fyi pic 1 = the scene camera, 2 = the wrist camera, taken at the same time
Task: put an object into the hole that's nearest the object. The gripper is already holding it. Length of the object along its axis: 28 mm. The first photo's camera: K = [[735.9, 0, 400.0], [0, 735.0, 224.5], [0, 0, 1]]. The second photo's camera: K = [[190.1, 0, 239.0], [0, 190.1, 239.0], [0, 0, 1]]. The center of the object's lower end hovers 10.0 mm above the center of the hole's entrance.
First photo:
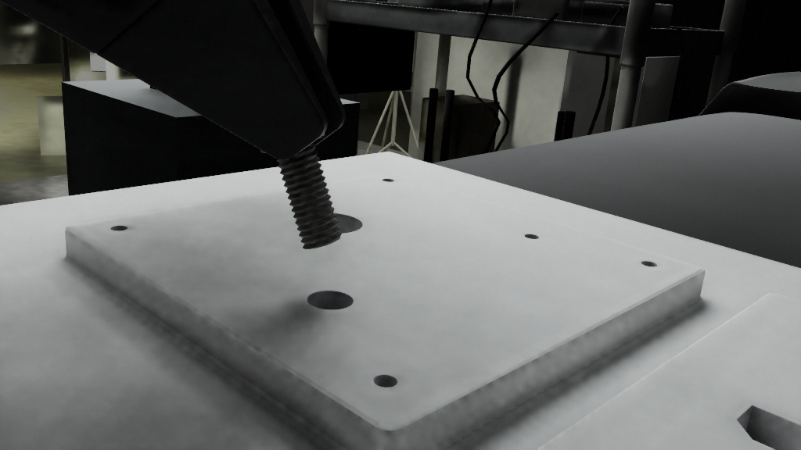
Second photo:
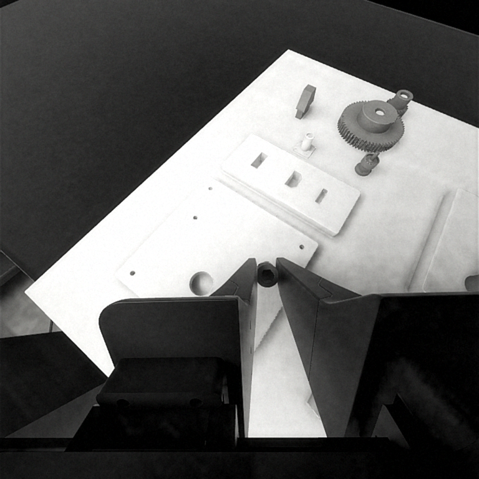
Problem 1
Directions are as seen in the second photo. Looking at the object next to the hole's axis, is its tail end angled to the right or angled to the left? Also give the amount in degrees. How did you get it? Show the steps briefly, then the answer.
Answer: Lower end at (262, 268)
20 mm back along its center line: (265, 273)
If it were straight, that would be at (267, 261)
The difference has a component of 1.5 px to the left
At about 1.71 px/mm, that's 1.5 / 1.71 = 0.9 mm
Its tail end leans asin(0.9 / 20) = 3° that way, so its lower end points to the right
So: Left, 3°
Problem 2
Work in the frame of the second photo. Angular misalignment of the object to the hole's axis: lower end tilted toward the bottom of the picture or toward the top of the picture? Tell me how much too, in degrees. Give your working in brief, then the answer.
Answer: Lower end at (262, 268)
20 mm back along its center line: (265, 273)
If it were straight, that would be at (267, 261)
The difference has a component of 11.6 px toward the bottom of the picture
At about 1.69 px/mm, that's 11.6 / 1.69 = 6.9 mm
Its tail end leans asin(6.9 / 20) = 20° that way, so its lower end points toward the top of the picture
So: Up, 20°
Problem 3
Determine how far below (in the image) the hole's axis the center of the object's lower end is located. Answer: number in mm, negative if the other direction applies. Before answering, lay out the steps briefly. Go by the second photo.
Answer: Lower end at (262, 268), hole at (267, 266)
Gap along the axis ≈ 10.0 mm
Pushed straight in, it lands at (260, 271)
Its miss has a component of 4.2 px toward the bottom of the picture
Scale that way ≈ 1.34 px/mm
Offset = 4.2 / 1.34 = 3.1 mm
So: 3.1
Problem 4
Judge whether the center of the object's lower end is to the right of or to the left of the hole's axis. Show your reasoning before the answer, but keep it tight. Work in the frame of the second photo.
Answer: Lower end at (262, 268), hole at (267, 266)
Gap along the axis ≈ 10.0 mm
Pushed straight in, it lands at (260, 271)
Its miss has a component of 6.3 px to the left
Scale that way ≈ 1.35 px/mm
Offset = 6.3 / 1.35 = 4.7 mm
So: Left
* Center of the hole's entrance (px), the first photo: (330, 299)
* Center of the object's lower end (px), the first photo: (322, 242)
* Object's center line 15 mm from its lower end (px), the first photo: (301, 170)
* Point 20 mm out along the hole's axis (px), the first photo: (335, 202)
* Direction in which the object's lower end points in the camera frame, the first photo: [0.26, 0.94, 0.20]
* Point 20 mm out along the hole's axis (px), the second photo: (271, 260)
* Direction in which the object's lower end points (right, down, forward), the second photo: [0.03, 0.01, 1.00]
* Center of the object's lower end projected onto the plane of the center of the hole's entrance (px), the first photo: (320, 288)
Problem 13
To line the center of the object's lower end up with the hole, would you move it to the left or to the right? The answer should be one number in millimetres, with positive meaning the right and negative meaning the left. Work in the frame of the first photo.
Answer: 2.0
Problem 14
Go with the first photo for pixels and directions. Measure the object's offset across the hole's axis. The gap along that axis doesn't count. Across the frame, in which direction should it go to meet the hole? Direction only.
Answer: right
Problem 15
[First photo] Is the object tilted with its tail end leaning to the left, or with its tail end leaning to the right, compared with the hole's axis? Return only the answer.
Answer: Left
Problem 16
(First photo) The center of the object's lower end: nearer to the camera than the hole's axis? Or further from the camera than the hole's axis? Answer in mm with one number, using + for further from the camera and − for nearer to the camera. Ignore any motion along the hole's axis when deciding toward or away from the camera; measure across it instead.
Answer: 5.3
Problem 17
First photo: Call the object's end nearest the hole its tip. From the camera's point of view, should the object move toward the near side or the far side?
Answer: Toward the near side.
